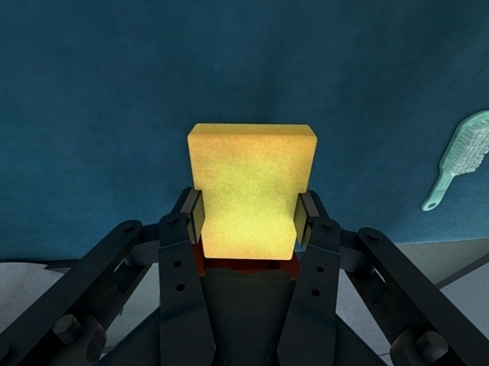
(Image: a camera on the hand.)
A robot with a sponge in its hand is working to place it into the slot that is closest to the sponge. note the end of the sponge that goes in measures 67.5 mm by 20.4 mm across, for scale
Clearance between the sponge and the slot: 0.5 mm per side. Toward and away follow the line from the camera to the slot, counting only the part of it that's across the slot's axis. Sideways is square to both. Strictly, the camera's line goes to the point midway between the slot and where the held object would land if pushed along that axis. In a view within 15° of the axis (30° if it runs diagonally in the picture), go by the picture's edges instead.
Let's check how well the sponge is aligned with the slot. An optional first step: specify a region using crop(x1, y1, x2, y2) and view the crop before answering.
crop(180, 50, 410, 280)
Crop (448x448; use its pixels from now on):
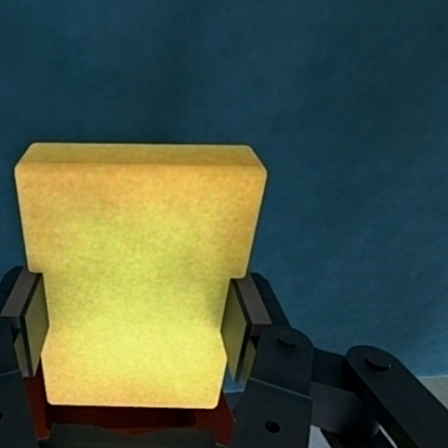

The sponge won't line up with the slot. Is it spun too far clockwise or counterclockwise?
It's spun 13° too far clockwise.

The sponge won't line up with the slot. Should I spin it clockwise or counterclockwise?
Spin it 13° counterclockwise.

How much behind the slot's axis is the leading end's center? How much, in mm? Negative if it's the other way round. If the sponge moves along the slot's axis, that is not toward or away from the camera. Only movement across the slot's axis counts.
-1

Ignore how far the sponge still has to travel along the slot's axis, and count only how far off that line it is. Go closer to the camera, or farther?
Farther.

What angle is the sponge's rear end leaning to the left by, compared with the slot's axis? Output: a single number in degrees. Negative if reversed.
18
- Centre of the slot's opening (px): (122, 404)
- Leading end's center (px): (132, 387)
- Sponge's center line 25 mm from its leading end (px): (132, 344)
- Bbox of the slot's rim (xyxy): [44, 383, 198, 431]
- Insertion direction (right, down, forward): [-0.29, 0.74, 0.61]
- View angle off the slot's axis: 34 deg
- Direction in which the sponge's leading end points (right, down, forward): [0.01, 0.83, 0.56]
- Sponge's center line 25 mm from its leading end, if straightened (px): (151, 351)
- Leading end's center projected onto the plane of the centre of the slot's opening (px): (121, 406)
